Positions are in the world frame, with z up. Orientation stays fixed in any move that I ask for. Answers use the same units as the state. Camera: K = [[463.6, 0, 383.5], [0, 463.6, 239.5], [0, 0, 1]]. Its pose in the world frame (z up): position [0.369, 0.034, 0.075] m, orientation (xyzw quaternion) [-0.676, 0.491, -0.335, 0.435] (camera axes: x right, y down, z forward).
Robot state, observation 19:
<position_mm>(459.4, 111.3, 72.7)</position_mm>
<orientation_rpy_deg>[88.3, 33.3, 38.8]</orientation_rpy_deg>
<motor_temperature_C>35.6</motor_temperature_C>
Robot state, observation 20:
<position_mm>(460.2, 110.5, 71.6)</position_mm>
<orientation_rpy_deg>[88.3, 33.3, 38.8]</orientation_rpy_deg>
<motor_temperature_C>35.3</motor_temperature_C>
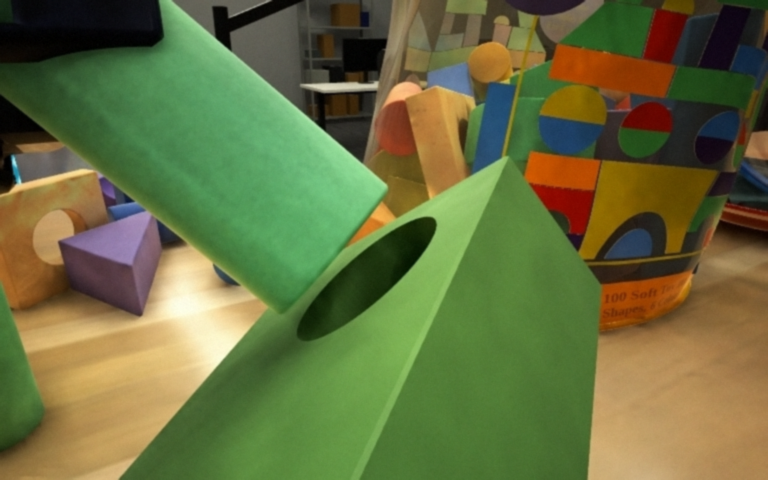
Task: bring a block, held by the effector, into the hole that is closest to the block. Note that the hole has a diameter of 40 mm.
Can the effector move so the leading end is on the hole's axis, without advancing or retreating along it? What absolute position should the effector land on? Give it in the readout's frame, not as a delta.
(460.1, 109.2, 72.7)

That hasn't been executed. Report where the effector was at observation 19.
(459.4, 111.3, 72.7)
